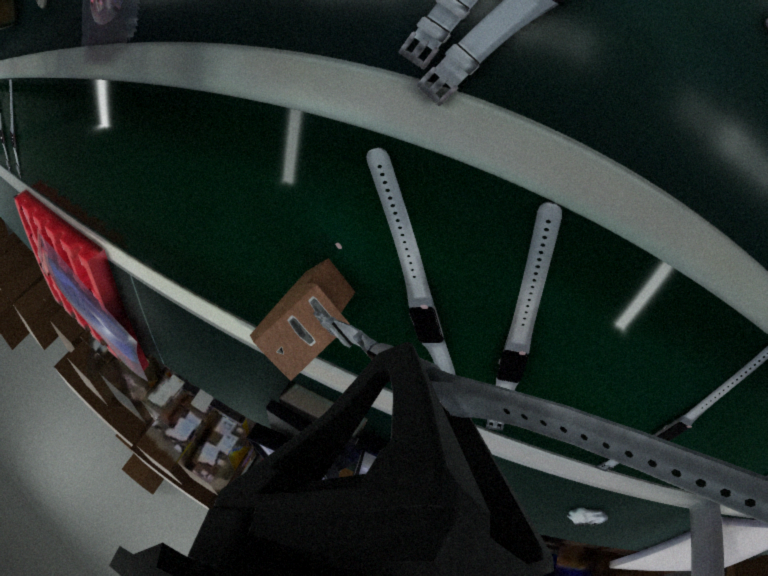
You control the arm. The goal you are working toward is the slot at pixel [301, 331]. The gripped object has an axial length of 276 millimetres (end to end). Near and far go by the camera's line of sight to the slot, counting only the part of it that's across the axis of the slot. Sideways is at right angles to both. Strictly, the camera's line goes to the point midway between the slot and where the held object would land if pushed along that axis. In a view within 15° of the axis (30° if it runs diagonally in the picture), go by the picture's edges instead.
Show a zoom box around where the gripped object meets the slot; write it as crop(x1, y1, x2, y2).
crop(270, 270, 370, 370)
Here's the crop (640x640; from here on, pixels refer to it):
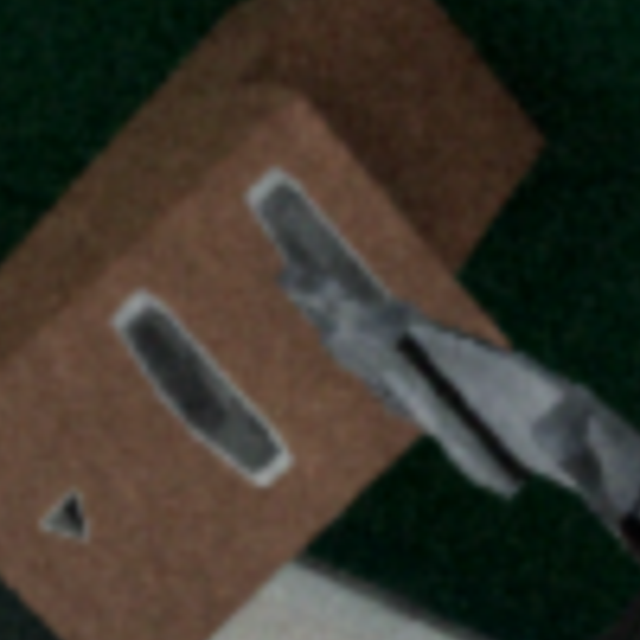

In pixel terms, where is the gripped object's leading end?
[336, 339]

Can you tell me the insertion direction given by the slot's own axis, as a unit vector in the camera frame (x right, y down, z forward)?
[-0.45, -0.04, 0.89]

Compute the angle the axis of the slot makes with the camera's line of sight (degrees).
16°

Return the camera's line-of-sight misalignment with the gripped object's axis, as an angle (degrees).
20°

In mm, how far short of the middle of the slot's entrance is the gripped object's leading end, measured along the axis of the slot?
Hard to tell at this size: about 12 to 40 mm. A closer look would settle it.

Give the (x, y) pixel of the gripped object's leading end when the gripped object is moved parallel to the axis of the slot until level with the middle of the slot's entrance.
[289, 317]

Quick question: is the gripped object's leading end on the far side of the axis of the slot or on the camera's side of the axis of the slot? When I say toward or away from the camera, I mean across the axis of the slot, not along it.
Far side

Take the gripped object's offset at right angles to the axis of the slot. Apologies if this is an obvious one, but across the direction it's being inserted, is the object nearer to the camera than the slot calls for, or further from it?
further

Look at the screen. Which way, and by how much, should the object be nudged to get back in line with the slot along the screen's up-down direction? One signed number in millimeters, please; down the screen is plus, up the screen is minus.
+12.7 mm

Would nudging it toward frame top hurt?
Yes
